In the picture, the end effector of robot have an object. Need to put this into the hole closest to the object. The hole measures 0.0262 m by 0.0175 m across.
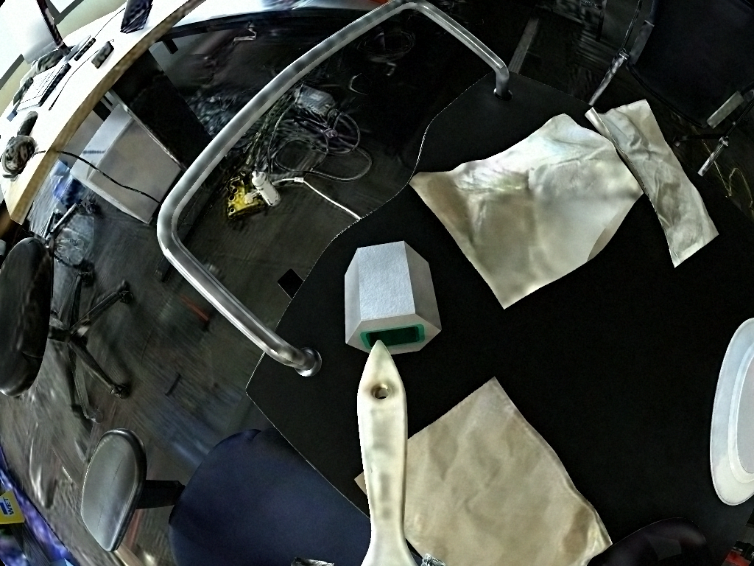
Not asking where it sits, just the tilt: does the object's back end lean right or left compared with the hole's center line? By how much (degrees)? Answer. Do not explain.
Left, 1°
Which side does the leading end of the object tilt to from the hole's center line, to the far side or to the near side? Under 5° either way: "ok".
Far side
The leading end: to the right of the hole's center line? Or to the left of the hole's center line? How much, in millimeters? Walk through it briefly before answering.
Leading end at (379, 345), hole at (393, 337)
Gap along the axis ≈ 3.2 mm
Pushed straight in, it lands at (379, 340)
Its miss has a component of 14.2 px left
Scale that way ≈ 1.99 px/mm
Offset = 14.2 / 1.99 = 7.1 mm
Final answer: Left, 7.1 mm
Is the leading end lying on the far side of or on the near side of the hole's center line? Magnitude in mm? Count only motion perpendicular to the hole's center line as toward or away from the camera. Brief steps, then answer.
Leading end at (379, 345), hole at (393, 337)
Gap along the axis ≈ 3.2 mm
Pushed straight in, it lands at (379, 340)
Its miss has a component of 1.3 px to the far side
Scale that way ≈ 0.88 px/mm
Offset = 1.3 / 0.88 = 1.5 mm
Final answer: Far side, 1.5 mm
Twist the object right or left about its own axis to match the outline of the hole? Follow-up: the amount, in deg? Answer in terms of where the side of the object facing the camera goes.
Left, 3°
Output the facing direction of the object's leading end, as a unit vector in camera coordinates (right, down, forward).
[-0.04, -0.66, 0.75]
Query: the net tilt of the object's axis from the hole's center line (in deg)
12°
